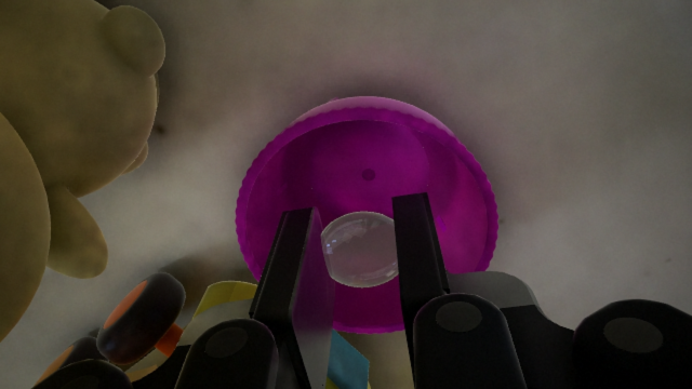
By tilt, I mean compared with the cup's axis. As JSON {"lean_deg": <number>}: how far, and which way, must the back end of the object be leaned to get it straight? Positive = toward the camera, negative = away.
{"lean_deg": 6.2}
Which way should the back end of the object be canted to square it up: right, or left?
It should be canted left.
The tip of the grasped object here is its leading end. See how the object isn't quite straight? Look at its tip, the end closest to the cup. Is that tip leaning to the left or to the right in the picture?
Left
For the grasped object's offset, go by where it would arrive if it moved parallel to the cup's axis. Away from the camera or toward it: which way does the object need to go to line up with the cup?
away
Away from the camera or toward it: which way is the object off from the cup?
toward
